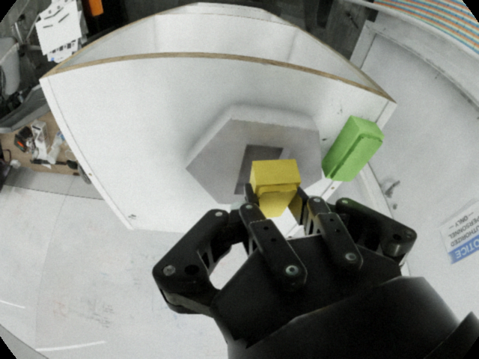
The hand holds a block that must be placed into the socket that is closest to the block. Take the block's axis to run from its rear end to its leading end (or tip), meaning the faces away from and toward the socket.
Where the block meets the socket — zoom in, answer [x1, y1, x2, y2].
[200, 120, 330, 250]
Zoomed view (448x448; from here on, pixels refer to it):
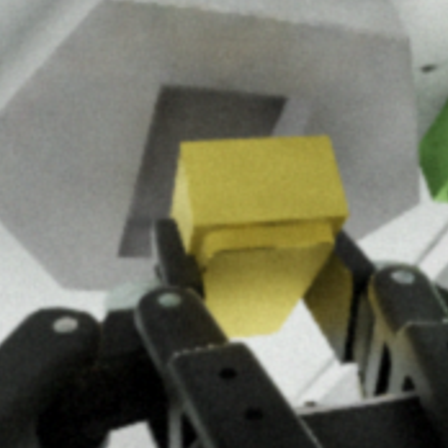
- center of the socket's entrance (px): x=205, y=188
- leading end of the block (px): x=234, y=211
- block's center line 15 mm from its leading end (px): x=243, y=266
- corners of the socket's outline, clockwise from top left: x=160, y=83, x=317, y=100, x=236, y=263, x=116, y=256
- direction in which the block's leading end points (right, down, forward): [-0.09, -0.88, 0.48]
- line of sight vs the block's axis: 63.1°
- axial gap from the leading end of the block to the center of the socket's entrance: 8 mm
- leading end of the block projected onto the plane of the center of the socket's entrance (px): x=230, y=184
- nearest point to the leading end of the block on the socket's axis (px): x=208, y=215
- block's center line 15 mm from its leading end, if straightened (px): x=242, y=262

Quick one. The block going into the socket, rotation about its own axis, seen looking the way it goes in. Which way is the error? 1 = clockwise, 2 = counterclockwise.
2

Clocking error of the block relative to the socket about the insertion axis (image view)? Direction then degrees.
CCW 8.3 deg

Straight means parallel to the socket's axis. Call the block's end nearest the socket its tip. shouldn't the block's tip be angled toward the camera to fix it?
no

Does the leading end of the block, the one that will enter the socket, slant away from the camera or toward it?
toward

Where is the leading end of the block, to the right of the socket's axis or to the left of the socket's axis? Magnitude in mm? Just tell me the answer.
6 mm right

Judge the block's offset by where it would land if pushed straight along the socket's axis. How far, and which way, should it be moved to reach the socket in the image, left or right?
6 mm left

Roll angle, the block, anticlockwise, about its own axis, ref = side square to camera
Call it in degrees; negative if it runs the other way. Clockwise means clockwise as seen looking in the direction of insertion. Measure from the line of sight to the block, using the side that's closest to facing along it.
-13.2
